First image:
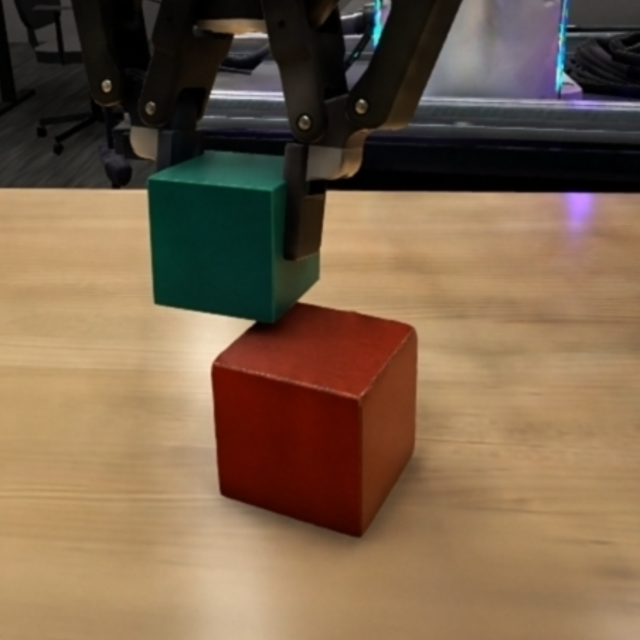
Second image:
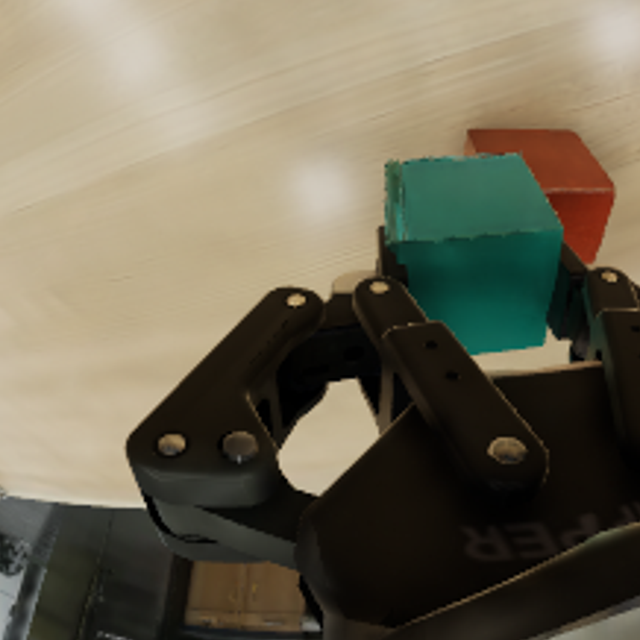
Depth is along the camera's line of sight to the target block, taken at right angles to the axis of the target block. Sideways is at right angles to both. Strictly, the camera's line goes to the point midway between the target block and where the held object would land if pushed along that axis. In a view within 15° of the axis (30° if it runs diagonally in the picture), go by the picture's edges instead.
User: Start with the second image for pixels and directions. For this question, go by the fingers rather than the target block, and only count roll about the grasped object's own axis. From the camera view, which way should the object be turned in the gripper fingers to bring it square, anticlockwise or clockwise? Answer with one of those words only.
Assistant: clockwise

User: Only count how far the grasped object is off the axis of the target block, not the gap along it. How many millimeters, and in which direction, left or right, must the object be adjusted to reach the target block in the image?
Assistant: 27 mm, right

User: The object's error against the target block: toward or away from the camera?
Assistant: Toward

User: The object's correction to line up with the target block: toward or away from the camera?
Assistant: Away

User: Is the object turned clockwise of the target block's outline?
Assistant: No.

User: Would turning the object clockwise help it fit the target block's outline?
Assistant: Yes.

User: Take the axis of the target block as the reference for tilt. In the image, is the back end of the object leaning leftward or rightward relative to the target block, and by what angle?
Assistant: Rightward, 2°

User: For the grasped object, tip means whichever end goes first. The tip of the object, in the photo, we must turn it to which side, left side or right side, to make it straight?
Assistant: right

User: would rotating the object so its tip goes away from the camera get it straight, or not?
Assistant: no
